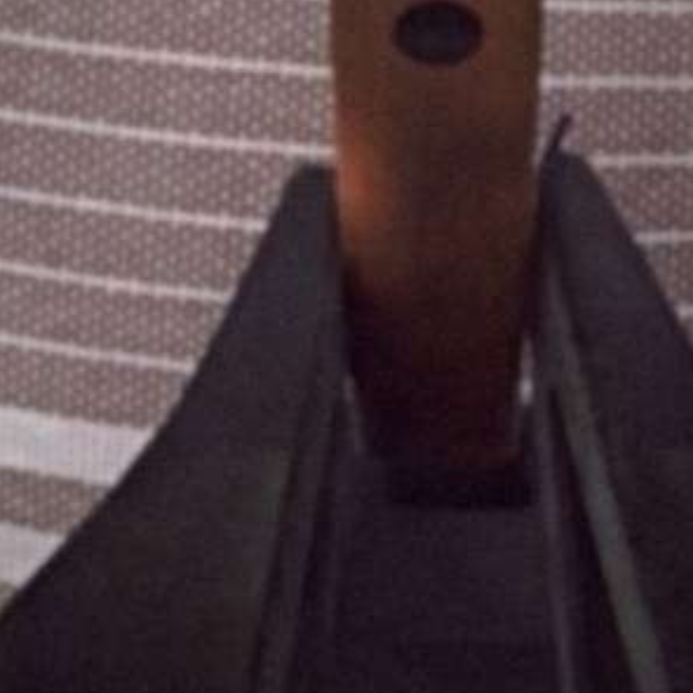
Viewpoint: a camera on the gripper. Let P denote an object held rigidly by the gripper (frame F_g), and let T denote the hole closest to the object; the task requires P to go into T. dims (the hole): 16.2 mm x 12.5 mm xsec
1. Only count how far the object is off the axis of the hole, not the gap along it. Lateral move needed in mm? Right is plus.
2.2 mm
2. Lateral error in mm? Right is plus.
-2.2 mm
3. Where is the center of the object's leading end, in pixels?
[436, 426]
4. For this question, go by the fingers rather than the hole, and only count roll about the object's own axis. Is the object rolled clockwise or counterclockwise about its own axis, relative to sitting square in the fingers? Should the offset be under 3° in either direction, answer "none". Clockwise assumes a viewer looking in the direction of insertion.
none
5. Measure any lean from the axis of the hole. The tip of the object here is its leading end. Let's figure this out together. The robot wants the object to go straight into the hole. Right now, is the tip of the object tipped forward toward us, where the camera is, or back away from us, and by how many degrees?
Back away from us, 13 degrees.
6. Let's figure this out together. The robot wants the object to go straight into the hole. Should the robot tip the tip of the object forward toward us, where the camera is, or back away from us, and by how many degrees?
Forward toward us, 13 degrees.
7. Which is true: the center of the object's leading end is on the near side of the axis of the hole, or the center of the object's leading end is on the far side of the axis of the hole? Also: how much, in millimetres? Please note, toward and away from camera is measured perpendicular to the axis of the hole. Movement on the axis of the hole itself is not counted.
Near side, 7.2 mm
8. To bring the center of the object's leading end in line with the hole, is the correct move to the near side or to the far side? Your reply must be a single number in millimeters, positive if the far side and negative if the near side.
7.2
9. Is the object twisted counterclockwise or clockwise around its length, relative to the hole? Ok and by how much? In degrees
0°
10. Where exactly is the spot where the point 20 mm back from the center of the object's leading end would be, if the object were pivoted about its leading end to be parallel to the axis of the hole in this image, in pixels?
[440, 280]
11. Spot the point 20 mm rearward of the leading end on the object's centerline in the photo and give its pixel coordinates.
[439, 318]
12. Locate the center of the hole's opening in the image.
[457, 467]
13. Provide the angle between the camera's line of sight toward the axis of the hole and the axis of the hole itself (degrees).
40°
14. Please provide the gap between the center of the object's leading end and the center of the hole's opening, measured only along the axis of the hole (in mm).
15.2 mm
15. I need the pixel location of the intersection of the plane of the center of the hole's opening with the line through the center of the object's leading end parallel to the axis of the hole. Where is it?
[434, 516]
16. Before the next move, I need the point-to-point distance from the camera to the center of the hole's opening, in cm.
14.2 cm
